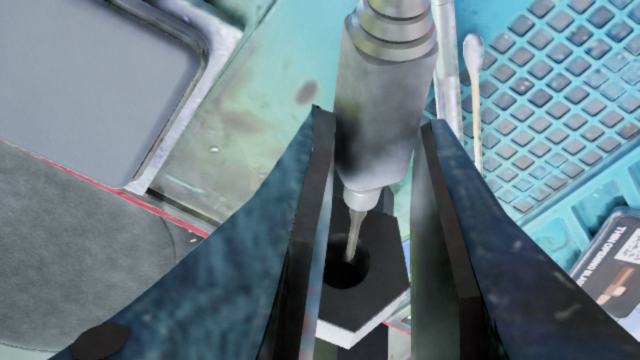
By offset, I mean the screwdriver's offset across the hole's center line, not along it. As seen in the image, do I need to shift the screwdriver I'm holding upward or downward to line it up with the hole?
upward

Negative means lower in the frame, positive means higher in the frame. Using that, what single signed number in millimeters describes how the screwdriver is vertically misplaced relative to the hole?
-1 mm

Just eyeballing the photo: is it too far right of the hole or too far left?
It's too far right.

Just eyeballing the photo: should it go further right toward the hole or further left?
It should go further left.

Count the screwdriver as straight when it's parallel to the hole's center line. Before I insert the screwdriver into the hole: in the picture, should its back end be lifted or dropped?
Dropped

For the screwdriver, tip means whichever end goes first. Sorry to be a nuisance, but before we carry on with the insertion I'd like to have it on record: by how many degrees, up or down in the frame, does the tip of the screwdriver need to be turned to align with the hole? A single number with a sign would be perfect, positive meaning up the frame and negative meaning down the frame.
+19°

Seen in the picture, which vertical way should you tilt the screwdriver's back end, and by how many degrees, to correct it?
Down, 19°

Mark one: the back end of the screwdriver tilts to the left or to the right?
right
